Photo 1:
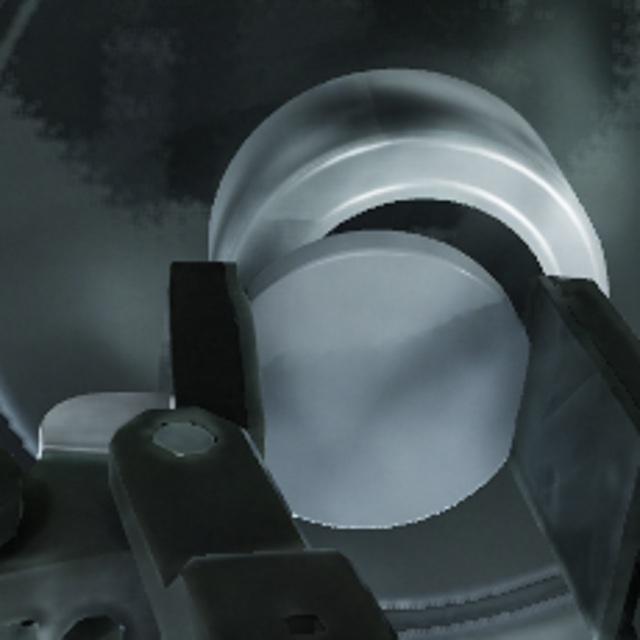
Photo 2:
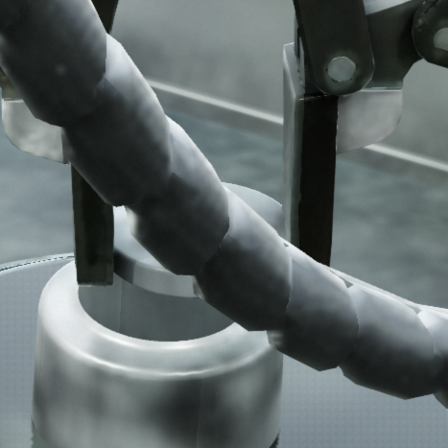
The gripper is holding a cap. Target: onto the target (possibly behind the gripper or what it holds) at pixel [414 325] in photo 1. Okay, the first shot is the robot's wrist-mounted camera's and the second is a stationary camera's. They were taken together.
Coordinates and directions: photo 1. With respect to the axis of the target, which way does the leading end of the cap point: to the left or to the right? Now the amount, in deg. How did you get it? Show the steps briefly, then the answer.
Leading end at (364, 370)
10 mm back along its center line: (379, 417)
If it were straight, that would be at (375, 414)
The difference has a component of 3.0 px to the right
At about 9.71 px/mm, that's 3.0 / 9.71 = 0.3 mm
Its back end leans asin(0.3 / 10) = 2° that way, so its leading end points to the left
Final answer: 2° left

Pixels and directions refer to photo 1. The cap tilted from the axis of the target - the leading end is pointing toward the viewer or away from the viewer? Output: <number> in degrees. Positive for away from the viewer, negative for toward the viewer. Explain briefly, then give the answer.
If it were straight, the cap would be seen about 27° from end-on
It's seen about 30° from end-on
Its back end leans 30 - 27 = 3° away from the viewer, so its leading end points toward the viewer
Final answer: -3
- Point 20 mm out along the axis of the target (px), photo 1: (440, 408)
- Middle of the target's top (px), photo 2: (163, 295)
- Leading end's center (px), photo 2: (198, 252)
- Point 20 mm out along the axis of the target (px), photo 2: (168, 200)
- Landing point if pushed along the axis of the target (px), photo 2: (196, 288)
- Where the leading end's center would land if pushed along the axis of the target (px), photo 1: (357, 340)

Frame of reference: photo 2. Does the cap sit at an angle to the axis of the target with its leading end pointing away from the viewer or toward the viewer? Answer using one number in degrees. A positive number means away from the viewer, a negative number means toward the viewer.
-2

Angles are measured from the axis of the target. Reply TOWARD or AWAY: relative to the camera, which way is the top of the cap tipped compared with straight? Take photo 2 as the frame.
AWAY
